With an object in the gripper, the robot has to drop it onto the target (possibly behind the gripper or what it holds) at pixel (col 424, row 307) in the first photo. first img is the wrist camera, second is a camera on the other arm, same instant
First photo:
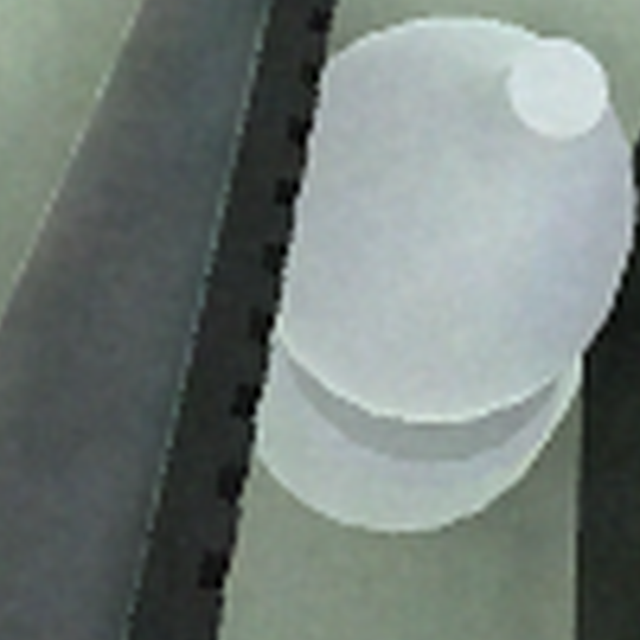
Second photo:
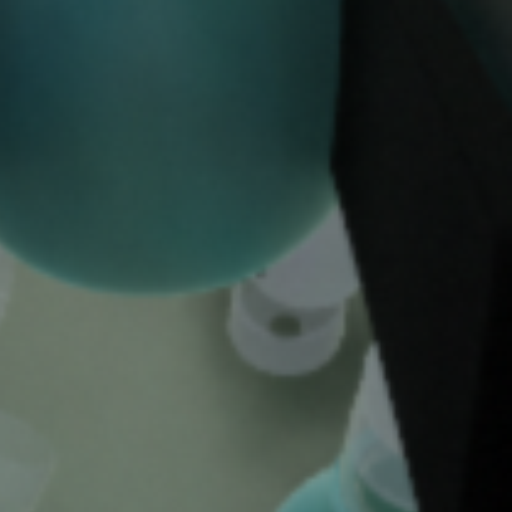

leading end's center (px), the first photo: [424, 233]
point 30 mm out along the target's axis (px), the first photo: [538, 133]
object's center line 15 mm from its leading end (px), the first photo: [497, 155]
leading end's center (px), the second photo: [308, 260]
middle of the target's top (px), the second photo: [290, 293]
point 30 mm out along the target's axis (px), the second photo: [305, 187]
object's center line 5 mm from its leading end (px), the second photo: [309, 243]
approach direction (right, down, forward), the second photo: [0.00, 0.71, 0.70]
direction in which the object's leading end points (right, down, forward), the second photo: [0.07, 0.73, 0.68]
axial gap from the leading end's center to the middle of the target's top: 11 mm
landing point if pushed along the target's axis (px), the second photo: [303, 295]
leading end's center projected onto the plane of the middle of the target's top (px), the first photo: [391, 288]
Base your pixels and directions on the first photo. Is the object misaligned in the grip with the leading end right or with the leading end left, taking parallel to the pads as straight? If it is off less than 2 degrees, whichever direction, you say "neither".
left
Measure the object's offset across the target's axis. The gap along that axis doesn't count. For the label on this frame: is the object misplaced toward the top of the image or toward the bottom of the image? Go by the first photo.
Top
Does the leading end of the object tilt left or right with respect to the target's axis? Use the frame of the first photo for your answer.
left
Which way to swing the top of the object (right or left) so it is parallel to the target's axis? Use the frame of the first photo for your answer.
left
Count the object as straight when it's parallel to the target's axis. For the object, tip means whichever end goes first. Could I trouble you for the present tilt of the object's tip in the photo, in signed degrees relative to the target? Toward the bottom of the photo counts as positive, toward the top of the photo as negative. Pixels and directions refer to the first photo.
-2°
